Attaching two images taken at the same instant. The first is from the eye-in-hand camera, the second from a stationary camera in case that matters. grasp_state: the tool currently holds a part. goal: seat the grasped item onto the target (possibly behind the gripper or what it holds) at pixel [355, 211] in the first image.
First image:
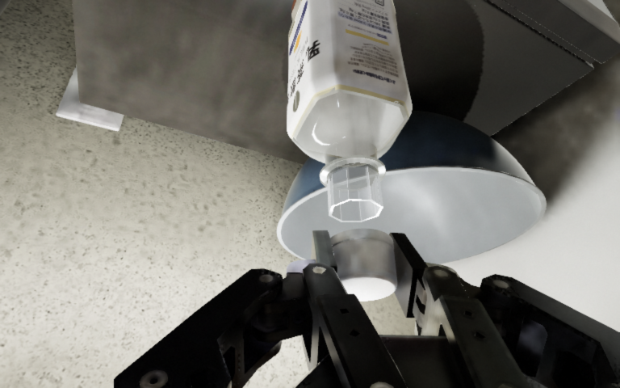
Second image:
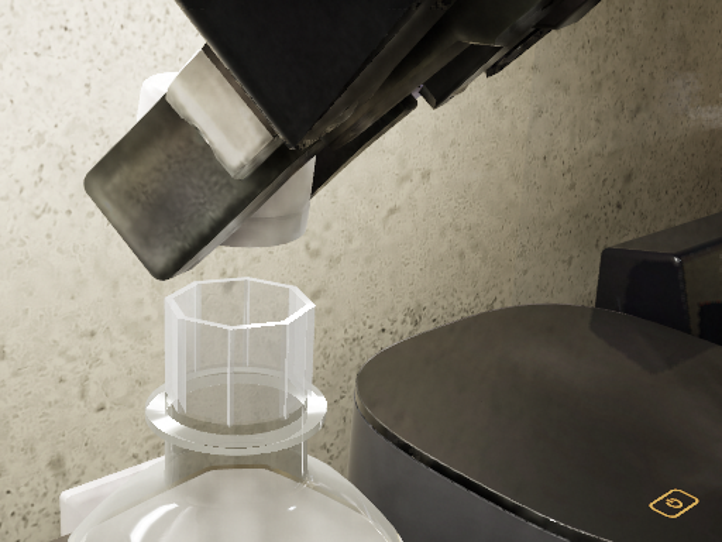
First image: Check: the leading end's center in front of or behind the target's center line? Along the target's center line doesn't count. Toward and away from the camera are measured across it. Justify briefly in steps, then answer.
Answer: The first image: leading end at (358, 245), target at (355, 211)
The second image: leading end at (217, 214), target at (239, 301)
Let g be the gap along the axis, d the offset away from the first image's camera, and s the offset to the right in the first image
s ≈ 0.4 mm
In the first image it looks 15.8 mm out along the axis: 0.9 g + 0.43 d = 15.8
In the second image it looks -4.0 mm across the axis (right is positive): -0.96 d - 0.28 s = -4.0
Solving: g = 15.6 mm, d = 4.0 mm
=> behind
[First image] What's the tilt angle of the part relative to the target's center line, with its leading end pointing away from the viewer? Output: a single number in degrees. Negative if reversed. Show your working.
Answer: Leading end at (358, 245)
20 mm back along its center line: (362, 286)
If it were straight, that would be at (362, 288)
The difference has a component of 1.6 px toward the viewer
At about 0.56 px/mm, that's 1.6 / 0.56 = 2.9 mm
Its tail end leans asin(2.9 / 20) = 8° that way, so its leading end points away from the viewer
=> +8
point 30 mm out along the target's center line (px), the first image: (360, 273)
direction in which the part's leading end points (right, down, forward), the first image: [0.00, -0.80, 0.60]
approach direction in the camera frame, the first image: [-0.01, -0.88, 0.48]
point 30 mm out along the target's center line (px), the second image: (241, 133)
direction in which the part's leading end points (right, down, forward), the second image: [-0.18, 0.92, 0.34]
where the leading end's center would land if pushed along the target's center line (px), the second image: (216, 299)
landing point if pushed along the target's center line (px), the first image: (356, 215)
